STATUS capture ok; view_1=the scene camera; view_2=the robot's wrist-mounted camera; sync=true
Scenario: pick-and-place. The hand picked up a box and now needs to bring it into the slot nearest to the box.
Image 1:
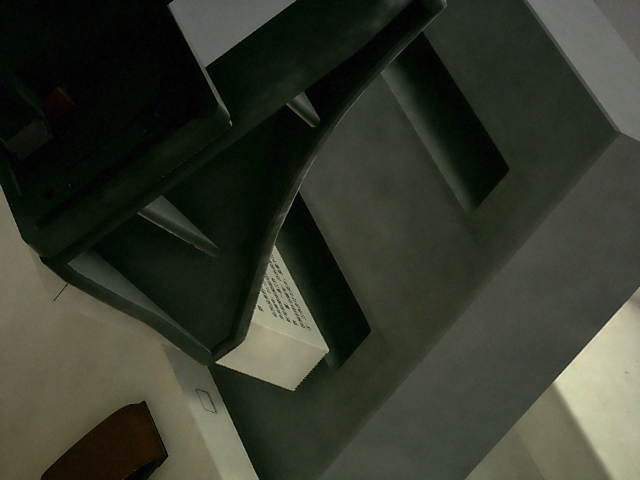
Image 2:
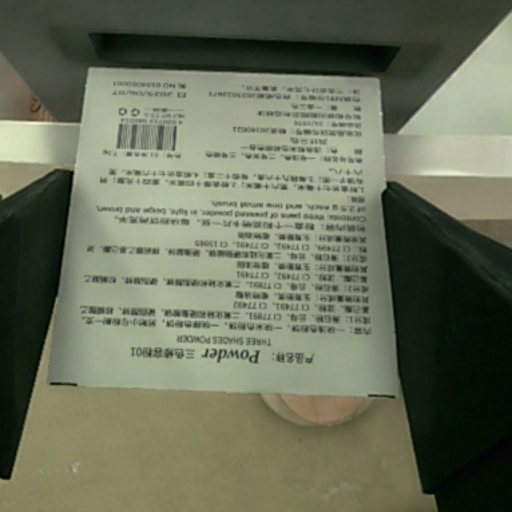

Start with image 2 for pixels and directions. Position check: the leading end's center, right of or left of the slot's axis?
left
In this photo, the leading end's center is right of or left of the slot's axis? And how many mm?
2.3 mm left
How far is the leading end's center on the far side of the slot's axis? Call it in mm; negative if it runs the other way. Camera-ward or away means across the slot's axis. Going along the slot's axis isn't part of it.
+10.8
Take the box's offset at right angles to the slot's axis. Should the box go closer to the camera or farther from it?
Closer
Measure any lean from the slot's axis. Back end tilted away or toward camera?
toward
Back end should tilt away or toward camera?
away
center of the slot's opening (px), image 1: (300, 251)
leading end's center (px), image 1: (261, 271)
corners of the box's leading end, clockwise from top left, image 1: (231, 159), (330, 351), (294, 392), (198, 199)
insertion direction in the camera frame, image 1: [0.73, 0.29, 0.62]
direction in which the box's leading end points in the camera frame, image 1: [0.71, 0.30, 0.63]
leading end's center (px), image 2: (233, 83)
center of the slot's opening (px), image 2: (243, 53)
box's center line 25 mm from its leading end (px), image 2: (230, 170)
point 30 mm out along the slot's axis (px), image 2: (239, 164)
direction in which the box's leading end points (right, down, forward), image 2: [0.04, -0.94, 0.35]
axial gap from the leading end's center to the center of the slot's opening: 4.1 mm
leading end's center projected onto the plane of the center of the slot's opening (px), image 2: (234, 70)
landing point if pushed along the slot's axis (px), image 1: (273, 275)
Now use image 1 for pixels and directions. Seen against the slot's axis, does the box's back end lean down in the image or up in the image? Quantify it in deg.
1 degree up
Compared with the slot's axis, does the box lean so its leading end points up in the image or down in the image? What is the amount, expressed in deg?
1 degree down
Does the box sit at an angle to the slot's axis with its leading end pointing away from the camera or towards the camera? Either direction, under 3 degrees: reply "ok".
ok
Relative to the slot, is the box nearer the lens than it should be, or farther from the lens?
Farther
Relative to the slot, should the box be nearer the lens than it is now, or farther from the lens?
Nearer
